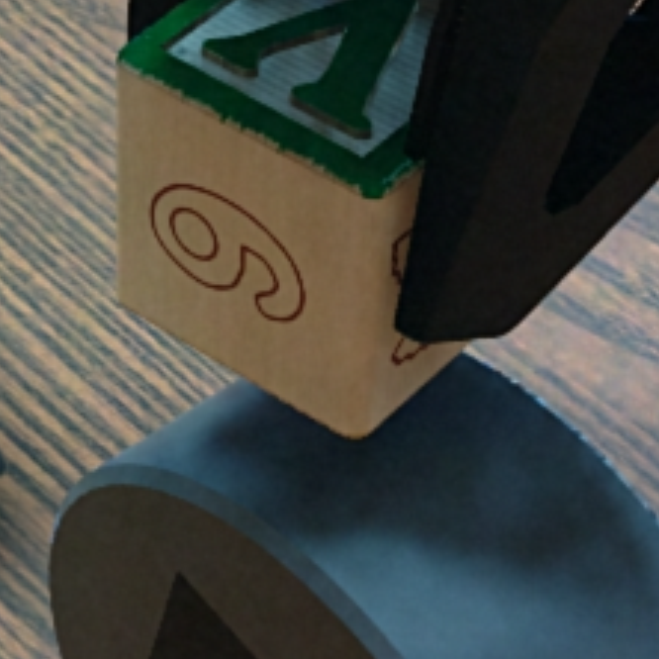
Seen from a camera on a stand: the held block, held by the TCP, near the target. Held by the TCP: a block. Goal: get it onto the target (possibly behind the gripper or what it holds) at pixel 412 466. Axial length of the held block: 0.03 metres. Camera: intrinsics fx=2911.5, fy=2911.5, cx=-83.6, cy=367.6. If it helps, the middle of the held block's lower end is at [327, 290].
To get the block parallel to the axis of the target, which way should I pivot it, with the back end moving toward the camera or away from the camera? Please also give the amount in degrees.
toward, 0.9°
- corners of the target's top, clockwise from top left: [223, 498], [467, 338], [599, 434], [351, 605]
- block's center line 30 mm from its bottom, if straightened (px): [337, 43]
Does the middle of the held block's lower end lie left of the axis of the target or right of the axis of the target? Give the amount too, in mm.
left, 8.9 mm
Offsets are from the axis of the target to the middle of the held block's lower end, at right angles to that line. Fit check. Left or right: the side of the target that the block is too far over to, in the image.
Left
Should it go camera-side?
Yes.
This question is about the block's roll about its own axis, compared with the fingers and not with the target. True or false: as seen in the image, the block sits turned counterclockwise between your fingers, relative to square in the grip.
True
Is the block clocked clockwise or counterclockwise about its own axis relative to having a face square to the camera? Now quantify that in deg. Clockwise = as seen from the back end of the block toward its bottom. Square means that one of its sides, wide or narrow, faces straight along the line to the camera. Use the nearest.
clockwise, 35.0°
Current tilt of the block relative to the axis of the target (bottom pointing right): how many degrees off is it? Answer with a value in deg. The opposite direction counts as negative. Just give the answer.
-1.2
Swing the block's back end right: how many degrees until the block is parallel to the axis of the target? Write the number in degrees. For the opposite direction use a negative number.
-1.2
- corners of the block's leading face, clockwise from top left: [107, 302], [300, 147], [548, 278], [357, 449]
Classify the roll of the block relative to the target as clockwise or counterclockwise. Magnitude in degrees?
counterclockwise, 9.0°
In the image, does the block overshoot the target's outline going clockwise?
No.
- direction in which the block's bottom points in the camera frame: [0.05, 0.71, 0.70]
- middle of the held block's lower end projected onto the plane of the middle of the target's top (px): [323, 383]
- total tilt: 1.5°
